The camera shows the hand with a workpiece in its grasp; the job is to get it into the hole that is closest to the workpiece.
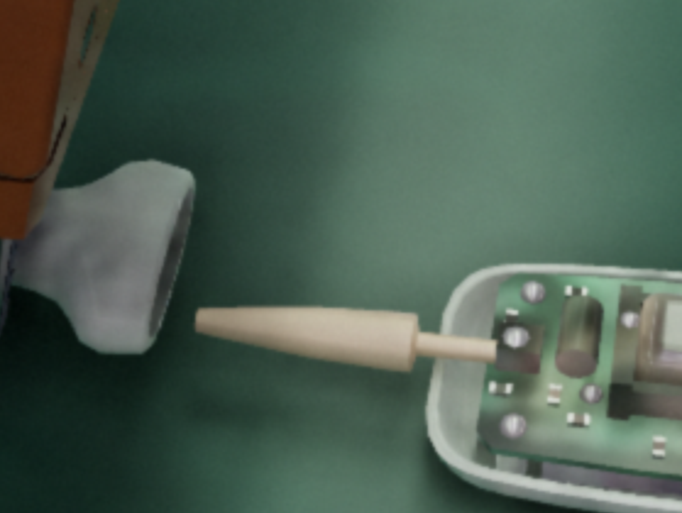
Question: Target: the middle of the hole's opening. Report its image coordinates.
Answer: (170, 260)

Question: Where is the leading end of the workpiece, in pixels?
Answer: (197, 320)

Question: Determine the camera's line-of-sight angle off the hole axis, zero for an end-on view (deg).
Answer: 82°

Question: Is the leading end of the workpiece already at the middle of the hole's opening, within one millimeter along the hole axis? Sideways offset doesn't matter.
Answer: no

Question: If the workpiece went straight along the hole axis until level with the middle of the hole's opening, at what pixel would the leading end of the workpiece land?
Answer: (159, 313)

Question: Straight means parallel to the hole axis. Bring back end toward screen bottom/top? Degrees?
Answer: Toward screen bottom, 3°

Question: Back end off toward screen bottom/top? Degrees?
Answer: Toward screen top, 3°

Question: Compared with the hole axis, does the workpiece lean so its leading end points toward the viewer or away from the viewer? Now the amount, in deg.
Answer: away, 3°

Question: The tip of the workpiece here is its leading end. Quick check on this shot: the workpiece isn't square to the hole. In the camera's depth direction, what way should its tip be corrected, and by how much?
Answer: Toward the camera, 3°

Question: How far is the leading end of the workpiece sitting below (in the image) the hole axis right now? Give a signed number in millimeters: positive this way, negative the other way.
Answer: +6
